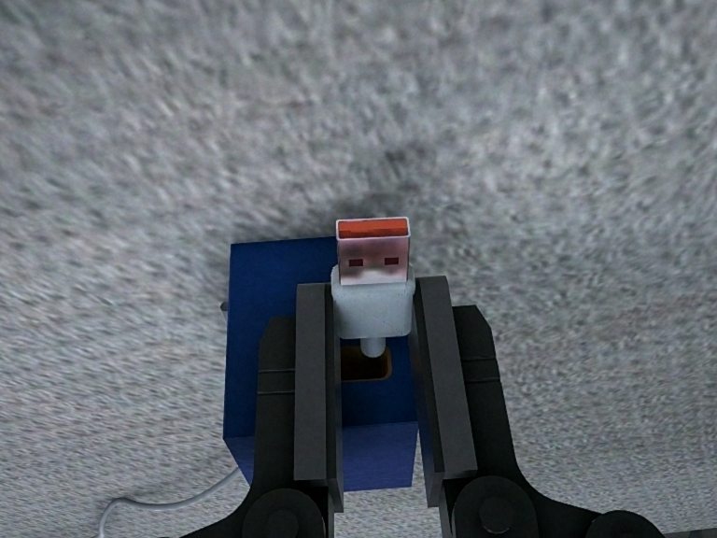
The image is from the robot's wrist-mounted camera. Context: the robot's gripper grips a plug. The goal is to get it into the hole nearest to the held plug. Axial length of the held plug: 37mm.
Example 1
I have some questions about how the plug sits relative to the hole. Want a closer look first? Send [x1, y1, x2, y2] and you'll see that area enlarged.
[210, 190, 450, 430]
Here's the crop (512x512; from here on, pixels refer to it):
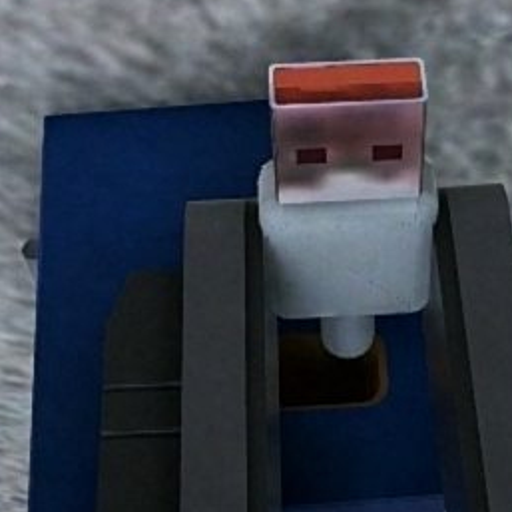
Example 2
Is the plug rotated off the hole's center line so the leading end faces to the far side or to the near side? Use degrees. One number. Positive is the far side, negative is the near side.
-5
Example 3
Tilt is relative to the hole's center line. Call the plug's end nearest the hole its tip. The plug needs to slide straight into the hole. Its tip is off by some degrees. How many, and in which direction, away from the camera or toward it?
5 degrees, toward the camera.
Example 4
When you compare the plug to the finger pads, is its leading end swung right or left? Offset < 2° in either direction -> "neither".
neither
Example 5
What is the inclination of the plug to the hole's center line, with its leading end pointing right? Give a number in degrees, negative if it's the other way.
-1
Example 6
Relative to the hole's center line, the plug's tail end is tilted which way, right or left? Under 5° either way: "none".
none
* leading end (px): (347, 337)
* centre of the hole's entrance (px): (300, 370)
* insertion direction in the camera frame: [0.03, 0.55, 0.84]
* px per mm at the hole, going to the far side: 9.1
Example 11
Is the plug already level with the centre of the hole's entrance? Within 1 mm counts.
no
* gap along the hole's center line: 7.3 mm
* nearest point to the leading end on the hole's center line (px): (297, 337)
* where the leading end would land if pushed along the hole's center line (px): (348, 370)
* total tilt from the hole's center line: 5°
